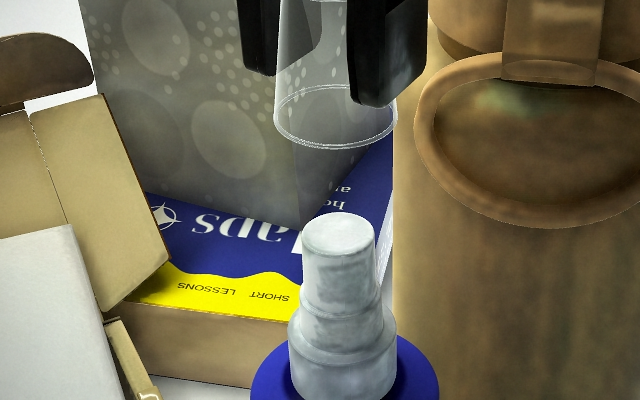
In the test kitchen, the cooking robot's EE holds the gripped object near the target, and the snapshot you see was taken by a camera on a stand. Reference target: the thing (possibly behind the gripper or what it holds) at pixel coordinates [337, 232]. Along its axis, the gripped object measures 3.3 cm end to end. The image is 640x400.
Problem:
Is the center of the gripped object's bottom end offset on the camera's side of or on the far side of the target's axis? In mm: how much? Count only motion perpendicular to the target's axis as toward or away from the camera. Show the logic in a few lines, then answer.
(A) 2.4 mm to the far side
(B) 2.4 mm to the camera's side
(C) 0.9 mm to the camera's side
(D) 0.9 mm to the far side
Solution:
Leading end at x=335, y=117, target at x=337, y=232
Gap along the axis ≈ 30.4 mm
Pushed straight on, it lands at x=339, y=226
Its miss has a component of 6.2 px away from the camera
Scale that way ≈ 2.54 px/mm
Offset = 6.2 / 2.54 = 2.4 mm
Answer: A

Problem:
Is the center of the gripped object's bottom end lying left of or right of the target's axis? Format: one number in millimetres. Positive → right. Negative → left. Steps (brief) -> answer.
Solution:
Leading end at x=335, y=117, target at x=337, y=232
Gap along the axis ≈ 30.4 mm
Pushed straight on, it lands at x=339, y=226
Its miss has a component of 1.9 px right
Scale that way ≈ 4.2 px/mm
Offset = 1.9 / 4.2 = 0.5 mm
Answer: 0.5
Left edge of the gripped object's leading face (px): x=273, y=118
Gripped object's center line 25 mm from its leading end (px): x=334, y=11
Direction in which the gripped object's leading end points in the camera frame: [0.02, 0.82, 0.57]
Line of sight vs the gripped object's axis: 60°
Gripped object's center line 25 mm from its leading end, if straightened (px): x=331, y=12
